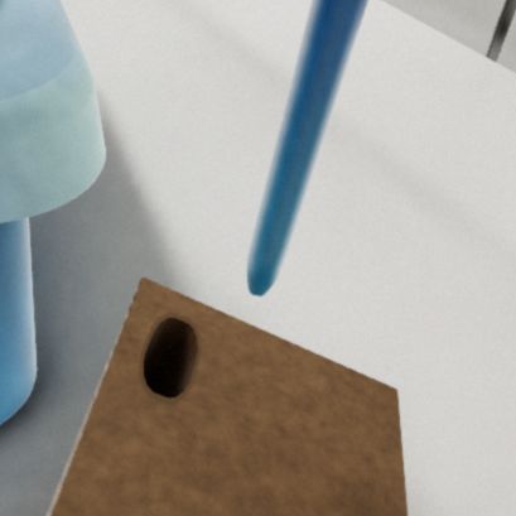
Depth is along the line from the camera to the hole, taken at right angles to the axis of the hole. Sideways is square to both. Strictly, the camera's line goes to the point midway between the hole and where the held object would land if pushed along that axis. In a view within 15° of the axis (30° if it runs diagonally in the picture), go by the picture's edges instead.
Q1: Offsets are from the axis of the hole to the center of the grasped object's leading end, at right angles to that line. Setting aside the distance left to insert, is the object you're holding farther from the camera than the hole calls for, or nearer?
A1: Nearer
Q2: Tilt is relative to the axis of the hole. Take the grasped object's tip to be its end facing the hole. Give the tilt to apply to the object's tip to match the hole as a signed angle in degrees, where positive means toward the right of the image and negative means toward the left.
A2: -13°
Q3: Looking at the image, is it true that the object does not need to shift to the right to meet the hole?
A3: Yes
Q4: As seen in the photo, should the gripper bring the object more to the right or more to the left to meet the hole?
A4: It should bring it more to the left.
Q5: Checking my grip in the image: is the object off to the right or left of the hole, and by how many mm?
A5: Right, 4.9 mm
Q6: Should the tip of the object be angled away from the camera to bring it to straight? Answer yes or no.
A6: no
